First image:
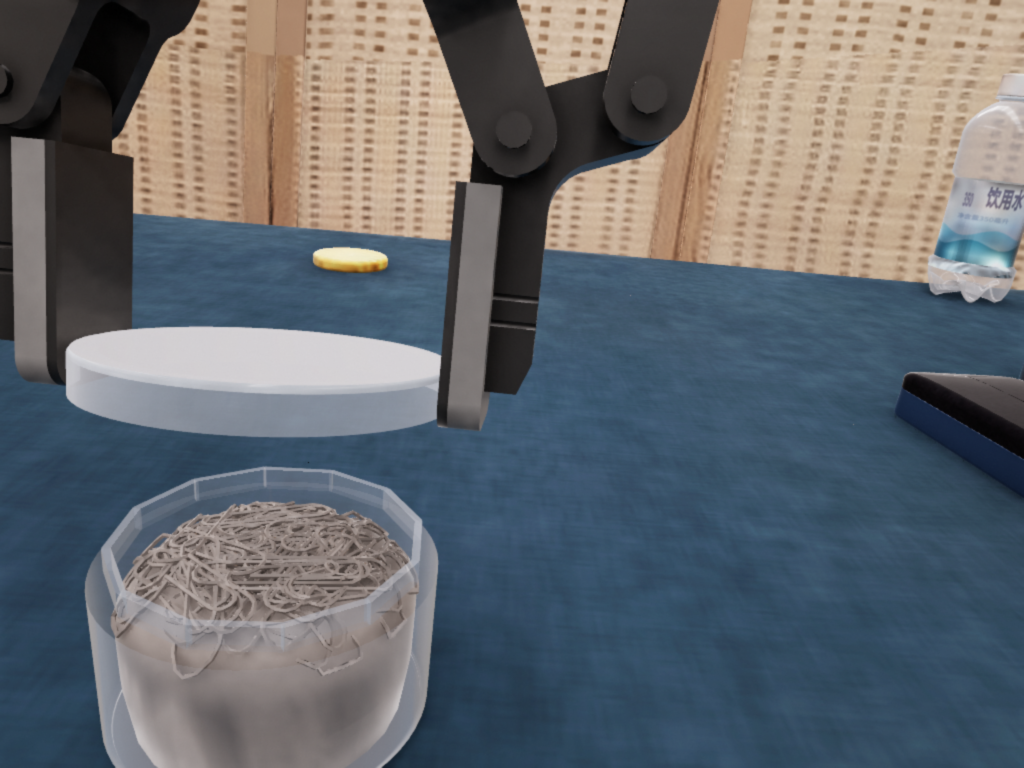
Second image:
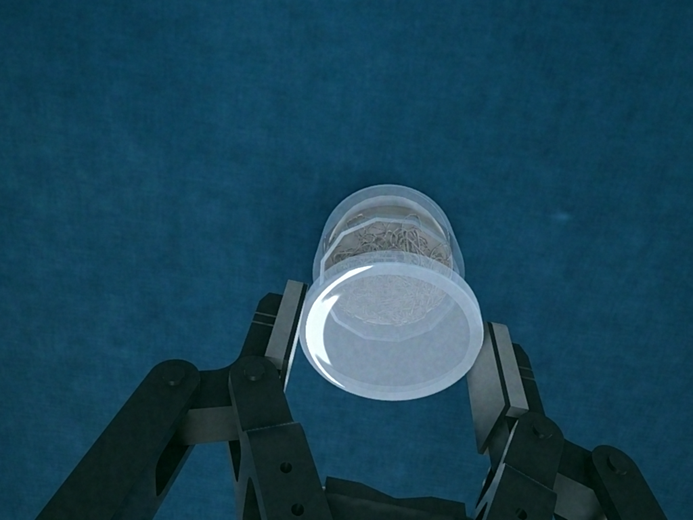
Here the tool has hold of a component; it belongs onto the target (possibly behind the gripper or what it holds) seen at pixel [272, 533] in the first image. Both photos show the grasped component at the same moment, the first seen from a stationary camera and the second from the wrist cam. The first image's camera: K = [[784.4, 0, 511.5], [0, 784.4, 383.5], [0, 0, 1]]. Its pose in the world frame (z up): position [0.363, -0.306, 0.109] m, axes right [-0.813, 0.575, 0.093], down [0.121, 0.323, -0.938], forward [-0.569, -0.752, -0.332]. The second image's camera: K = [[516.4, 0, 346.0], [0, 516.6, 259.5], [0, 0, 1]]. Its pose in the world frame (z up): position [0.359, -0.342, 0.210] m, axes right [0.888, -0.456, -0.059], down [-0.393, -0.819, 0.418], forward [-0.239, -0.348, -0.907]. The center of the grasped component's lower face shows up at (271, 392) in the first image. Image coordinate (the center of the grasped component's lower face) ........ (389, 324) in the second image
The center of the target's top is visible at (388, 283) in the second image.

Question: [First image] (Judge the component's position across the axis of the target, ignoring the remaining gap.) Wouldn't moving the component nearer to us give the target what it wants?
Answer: Yes
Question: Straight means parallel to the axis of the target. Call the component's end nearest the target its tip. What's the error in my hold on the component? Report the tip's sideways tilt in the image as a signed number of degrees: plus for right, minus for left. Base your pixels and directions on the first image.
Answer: -2.8°
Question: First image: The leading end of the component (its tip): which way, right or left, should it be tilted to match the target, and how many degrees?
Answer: Right, 2.8°
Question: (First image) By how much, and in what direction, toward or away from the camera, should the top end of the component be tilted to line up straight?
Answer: 9.3° toward the camera
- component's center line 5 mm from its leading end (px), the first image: (272, 362)
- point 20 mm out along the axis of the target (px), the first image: (271, 428)
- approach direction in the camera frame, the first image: [-0.09, 0.94, 0.33]
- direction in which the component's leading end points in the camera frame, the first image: [-0.09, 0.98, 0.17]
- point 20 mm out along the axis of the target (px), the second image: (389, 309)
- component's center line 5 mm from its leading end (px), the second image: (389, 335)
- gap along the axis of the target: 25.6 mm
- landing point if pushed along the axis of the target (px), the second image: (388, 289)
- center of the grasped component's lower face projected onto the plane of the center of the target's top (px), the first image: (272, 525)
